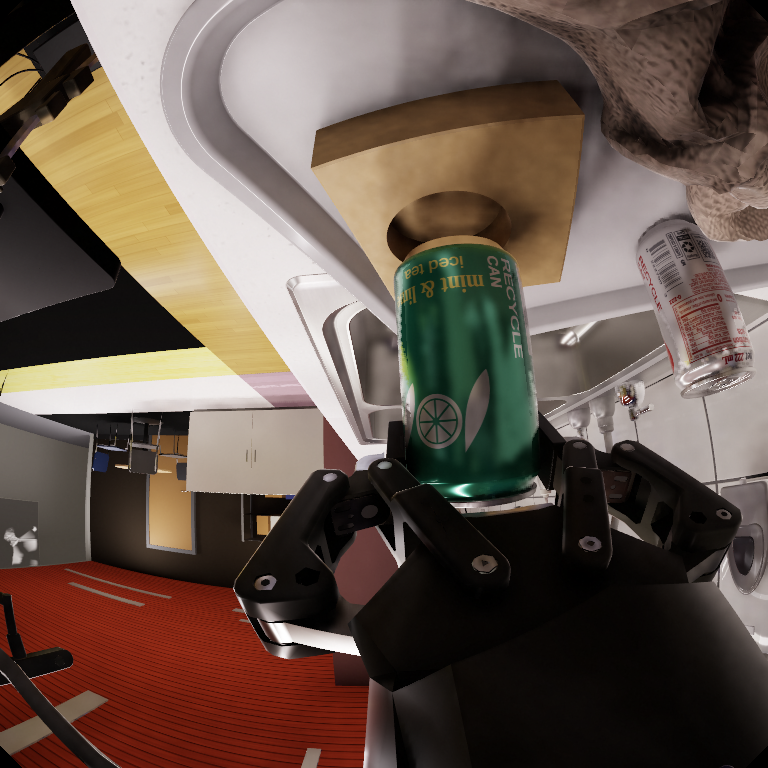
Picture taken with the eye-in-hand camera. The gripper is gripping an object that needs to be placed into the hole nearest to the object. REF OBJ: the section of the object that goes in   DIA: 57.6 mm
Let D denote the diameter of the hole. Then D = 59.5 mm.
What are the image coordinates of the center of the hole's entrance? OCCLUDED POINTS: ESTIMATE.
[449, 236]
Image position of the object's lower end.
[454, 258]
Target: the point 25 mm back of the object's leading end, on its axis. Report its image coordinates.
[460, 309]
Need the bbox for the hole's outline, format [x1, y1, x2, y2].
[386, 190, 511, 271]
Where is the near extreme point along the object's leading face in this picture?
[449, 234]
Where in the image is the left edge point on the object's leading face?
[404, 265]
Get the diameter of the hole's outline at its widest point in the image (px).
125
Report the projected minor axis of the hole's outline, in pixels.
79
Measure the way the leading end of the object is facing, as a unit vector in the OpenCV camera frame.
[-0.06, -0.99, 0.11]
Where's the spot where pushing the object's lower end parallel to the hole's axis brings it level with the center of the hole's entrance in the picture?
[450, 239]
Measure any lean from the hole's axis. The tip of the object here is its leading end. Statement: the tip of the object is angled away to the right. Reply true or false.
true
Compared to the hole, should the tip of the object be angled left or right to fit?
Left.
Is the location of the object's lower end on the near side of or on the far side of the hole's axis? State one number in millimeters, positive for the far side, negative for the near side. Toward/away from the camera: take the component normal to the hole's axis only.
2.9
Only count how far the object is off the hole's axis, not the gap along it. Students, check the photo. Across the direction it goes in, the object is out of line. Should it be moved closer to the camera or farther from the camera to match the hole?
Closer
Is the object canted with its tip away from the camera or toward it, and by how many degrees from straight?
Tip toward the camera, 11°
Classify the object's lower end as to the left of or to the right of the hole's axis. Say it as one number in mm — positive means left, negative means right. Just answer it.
-0.2
